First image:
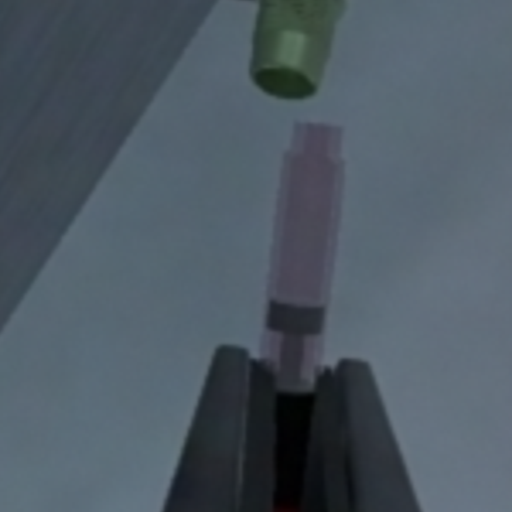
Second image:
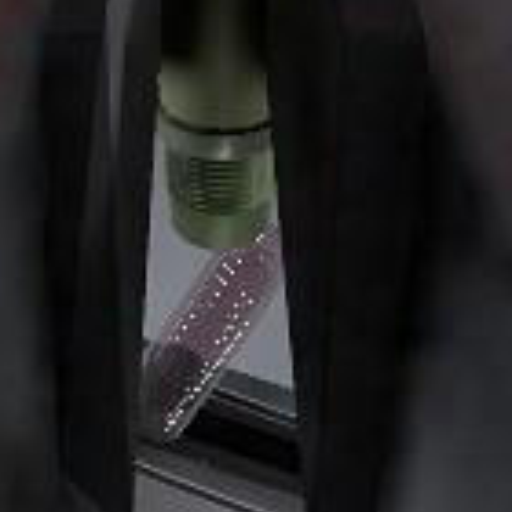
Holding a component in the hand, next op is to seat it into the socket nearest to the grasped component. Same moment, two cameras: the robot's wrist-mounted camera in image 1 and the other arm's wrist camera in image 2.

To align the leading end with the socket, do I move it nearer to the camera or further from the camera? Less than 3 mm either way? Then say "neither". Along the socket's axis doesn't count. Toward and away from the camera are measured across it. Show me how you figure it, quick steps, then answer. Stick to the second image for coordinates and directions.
The second image: leading end at (265, 240), socket at (220, 223)
The first image: leading end at (319, 123), socket at (284, 83)
Let g be the gap along the axis, d the offset away from the second image's camera, and s the offset to the right in the second image
s ≈ 4.0 mm
In the second image it looks 1.6 mm out along the axis: 0.8 g - 0.6 d + 0.01 s = 1.6
In the first image it looks 4.6 mm across the axis (right is positive): 1.0 d - 0.06 s = 4.6
Solving: g = 5.6 mm, d = 4.8 mm
Answer: nearer

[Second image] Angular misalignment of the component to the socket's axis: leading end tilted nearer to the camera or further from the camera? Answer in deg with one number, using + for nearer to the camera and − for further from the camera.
4
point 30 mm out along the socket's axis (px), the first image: (234, 337)
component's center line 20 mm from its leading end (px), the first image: (297, 303)
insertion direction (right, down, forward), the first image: [0.18, -0.98, 0.13]
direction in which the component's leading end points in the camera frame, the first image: [0.12, -0.95, -0.29]
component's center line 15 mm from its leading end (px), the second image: (199, 340)
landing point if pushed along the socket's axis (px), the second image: (267, 191)
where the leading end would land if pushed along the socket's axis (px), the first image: (328, 75)
